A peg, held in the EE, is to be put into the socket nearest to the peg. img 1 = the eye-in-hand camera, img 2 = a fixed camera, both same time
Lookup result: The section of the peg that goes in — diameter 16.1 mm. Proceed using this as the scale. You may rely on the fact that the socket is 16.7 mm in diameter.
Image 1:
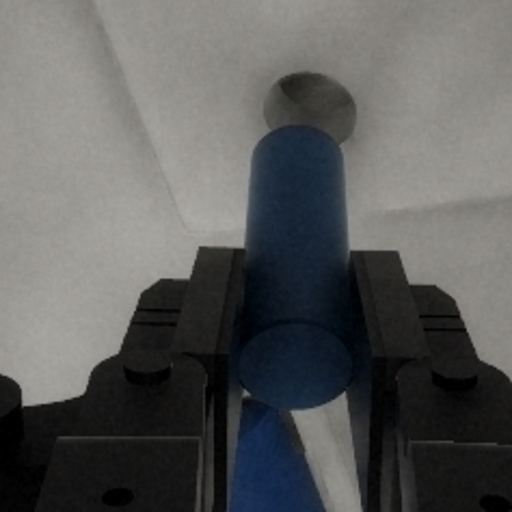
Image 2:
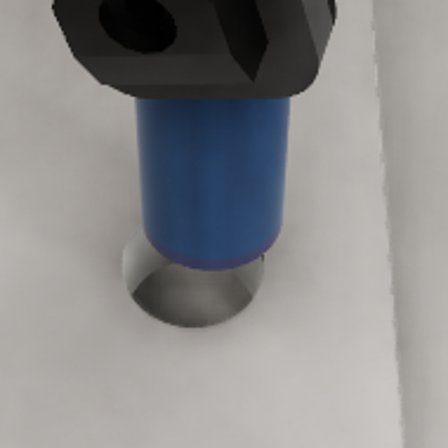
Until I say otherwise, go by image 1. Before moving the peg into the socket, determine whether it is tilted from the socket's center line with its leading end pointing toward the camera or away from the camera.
away
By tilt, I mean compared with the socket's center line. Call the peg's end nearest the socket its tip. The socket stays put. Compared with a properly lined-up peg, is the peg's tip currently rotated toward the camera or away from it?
The tip is rotated 5° away from the camera.
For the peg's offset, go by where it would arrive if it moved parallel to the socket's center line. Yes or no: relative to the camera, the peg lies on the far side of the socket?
Yes
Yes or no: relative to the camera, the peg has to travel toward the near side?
Yes
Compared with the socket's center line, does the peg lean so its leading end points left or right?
left
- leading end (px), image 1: (297, 163)
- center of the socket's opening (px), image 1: (309, 113)
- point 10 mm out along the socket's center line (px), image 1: (301, 144)
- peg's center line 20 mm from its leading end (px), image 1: (297, 231)
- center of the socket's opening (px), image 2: (192, 264)
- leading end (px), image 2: (212, 217)
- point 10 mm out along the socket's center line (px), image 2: (193, 221)
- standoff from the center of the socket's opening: 12.4 mm
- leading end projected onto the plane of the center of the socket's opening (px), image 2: (210, 271)
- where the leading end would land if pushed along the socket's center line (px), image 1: (307, 123)
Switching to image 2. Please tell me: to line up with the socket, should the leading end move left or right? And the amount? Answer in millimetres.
2.1 mm left
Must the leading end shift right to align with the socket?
no
